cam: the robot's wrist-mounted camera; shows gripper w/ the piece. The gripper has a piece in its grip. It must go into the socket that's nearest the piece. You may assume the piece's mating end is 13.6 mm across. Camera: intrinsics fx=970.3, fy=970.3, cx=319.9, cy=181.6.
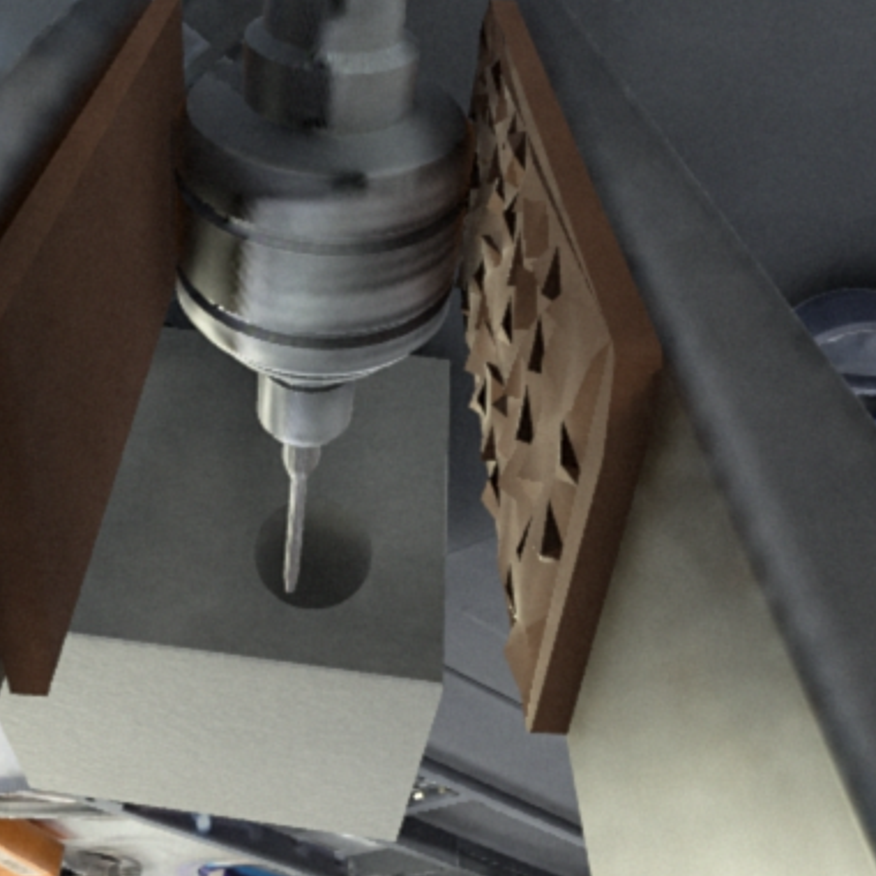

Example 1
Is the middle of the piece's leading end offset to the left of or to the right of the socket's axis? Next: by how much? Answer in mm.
2.5 mm left
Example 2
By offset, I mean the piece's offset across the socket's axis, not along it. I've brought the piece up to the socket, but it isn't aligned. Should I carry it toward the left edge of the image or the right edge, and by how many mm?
The right edge, 2.5 mm
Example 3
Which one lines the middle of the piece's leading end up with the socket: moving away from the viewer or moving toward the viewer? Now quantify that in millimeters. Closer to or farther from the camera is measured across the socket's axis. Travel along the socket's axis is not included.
6.6 mm away
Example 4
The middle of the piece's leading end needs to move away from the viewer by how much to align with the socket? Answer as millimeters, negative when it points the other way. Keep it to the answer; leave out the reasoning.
+6.6
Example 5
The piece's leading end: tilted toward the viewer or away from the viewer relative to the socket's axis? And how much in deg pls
12 degrees toward
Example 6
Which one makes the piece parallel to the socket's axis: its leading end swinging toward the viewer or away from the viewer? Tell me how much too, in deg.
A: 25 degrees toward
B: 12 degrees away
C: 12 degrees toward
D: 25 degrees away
B
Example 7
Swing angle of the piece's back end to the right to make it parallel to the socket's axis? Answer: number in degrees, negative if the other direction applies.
-1
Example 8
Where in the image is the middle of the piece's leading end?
[290, 590]
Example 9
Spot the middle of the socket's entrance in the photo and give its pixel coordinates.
[313, 550]
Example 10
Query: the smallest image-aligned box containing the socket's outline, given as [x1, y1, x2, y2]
[254, 498, 372, 609]
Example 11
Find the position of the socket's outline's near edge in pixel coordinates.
[310, 609]
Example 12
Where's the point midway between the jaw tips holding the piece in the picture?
[325, 126]
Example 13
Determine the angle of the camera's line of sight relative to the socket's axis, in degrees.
27
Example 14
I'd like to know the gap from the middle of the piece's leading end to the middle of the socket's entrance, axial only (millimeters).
3.3
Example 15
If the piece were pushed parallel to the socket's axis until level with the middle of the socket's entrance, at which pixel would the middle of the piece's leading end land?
[289, 603]
